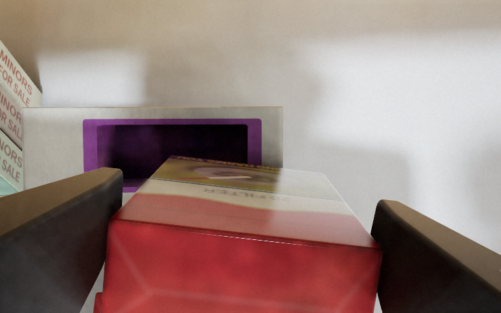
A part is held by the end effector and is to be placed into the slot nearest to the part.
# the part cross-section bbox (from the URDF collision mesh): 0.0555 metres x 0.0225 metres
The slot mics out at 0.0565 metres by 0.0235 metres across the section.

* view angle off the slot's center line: 9°
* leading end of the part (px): (243, 193)
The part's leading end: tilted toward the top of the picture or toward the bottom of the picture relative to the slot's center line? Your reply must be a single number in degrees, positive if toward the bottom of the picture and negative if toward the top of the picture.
-4
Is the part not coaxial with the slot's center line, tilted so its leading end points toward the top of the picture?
yes
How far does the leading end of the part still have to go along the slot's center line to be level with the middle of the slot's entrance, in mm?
Can't tell exactly from nearly end-on: about 0 to 19 mm. A look from the side would help.
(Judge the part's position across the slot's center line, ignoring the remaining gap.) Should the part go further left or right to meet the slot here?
left
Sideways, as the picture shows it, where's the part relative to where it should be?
Too far right
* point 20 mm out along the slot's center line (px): (164, 159)
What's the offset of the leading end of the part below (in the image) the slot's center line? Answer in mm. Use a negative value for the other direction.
+13.2
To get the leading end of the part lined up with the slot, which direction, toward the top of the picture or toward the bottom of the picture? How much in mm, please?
up, 13.2 mm
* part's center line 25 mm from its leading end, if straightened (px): (243, 205)
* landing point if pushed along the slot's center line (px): (243, 190)
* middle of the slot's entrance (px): (172, 155)
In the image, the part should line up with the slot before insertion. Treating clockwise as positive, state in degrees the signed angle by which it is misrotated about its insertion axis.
+7°
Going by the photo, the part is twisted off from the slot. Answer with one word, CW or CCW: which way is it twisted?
CW
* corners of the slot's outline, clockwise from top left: (96, 124), (247, 124), (247, 186), (98, 187)
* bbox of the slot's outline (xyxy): [96, 124, 247, 187]
